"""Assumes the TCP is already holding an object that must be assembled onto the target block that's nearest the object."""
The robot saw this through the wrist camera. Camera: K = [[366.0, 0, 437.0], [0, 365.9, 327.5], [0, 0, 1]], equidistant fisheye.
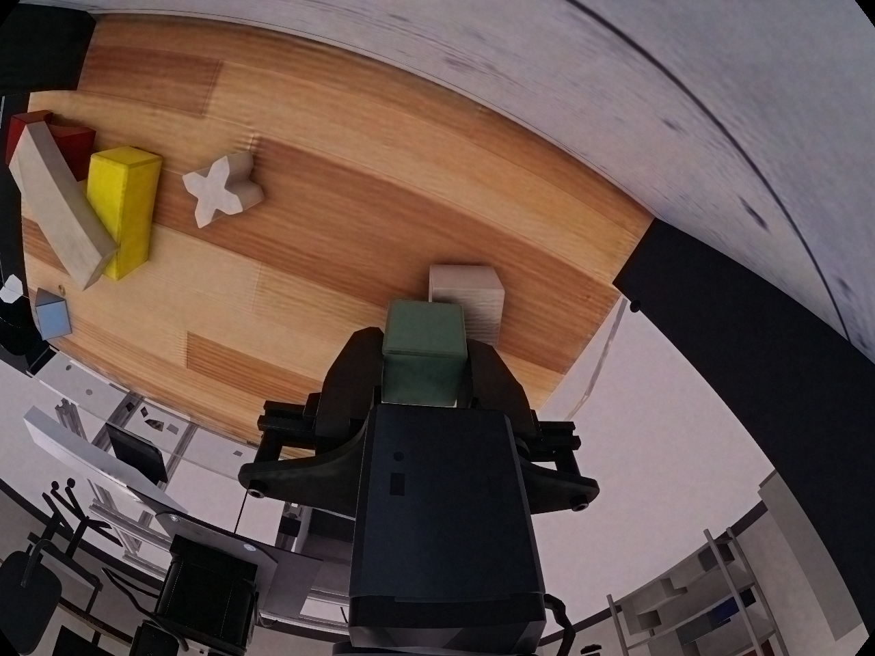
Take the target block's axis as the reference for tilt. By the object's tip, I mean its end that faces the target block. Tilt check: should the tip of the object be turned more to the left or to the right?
left
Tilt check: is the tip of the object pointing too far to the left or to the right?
right
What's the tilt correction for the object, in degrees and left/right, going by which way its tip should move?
3.2° left
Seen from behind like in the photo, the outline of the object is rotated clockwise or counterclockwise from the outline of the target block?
clockwise
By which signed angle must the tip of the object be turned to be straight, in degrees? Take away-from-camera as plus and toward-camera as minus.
+10.8°
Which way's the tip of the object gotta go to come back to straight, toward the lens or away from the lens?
Away
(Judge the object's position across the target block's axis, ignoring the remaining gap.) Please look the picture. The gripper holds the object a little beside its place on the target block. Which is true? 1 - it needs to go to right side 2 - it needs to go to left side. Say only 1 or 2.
1
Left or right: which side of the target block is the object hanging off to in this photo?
left
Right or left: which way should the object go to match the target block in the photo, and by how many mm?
Right, 19 mm
